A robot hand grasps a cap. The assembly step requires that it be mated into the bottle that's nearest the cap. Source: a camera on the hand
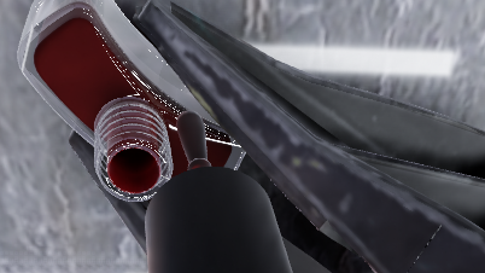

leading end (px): [189, 120]
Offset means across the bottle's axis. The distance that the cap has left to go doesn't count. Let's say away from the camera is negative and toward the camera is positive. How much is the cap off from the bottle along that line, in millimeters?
+8 mm
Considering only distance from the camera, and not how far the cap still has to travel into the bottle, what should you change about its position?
Move it farther from the camera
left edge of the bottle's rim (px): [109, 172]
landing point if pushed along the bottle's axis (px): [188, 118]
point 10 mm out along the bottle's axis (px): [134, 206]
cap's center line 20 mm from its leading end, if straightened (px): [200, 191]
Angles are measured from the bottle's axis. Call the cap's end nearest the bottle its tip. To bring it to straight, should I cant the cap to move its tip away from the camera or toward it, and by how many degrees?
Tip away from the camera, 3°
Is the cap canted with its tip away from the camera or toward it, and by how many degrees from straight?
Tip toward the camera, 3°
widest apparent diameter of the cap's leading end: 27 px
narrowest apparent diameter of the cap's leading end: 25 px
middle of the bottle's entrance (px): [134, 171]
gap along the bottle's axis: 1 mm
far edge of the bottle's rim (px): [136, 192]
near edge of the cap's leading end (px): [188, 107]
